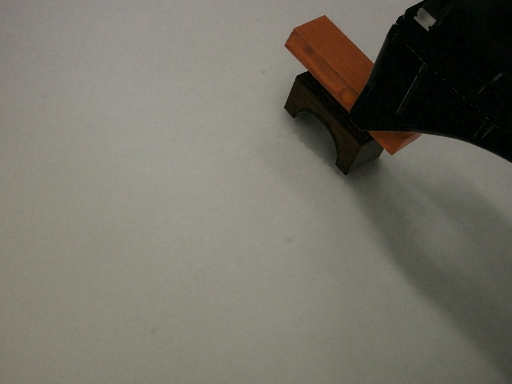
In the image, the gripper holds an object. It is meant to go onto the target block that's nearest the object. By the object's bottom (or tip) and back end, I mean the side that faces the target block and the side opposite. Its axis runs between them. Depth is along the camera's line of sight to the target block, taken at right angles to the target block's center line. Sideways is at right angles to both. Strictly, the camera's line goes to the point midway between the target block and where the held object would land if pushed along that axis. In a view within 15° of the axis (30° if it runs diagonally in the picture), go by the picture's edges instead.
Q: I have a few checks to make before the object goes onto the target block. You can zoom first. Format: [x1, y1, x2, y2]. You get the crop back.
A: [240, 20, 450, 230]
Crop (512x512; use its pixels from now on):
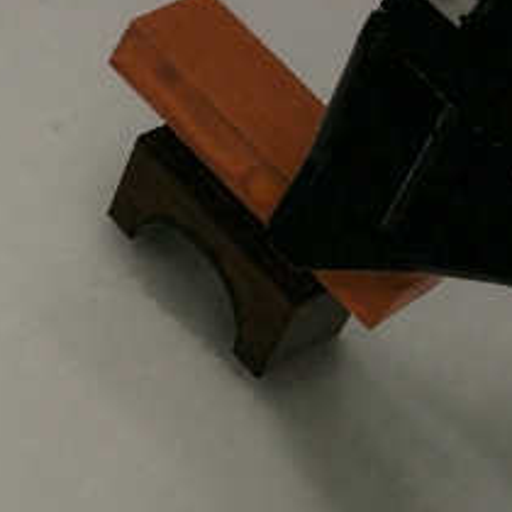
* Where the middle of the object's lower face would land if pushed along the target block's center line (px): (254, 209)
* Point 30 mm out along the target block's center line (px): (300, 110)
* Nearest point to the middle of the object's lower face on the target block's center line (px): (275, 163)
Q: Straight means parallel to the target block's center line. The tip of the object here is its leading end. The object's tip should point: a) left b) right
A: b
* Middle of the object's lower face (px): (270, 174)
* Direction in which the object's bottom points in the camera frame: [-0.37, 0.57, 0.73]
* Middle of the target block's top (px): (259, 197)
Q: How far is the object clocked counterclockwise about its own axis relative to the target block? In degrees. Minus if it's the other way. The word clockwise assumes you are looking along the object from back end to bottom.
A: 6
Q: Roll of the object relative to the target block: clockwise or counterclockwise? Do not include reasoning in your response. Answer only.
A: Counterclockwise
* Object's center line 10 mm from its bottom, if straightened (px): (284, 145)
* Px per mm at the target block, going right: 4.2
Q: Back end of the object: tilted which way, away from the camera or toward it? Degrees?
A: Away from the camera, 5°
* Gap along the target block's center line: 12.1 mm
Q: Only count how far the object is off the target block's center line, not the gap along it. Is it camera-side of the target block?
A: Yes.
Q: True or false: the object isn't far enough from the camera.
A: True
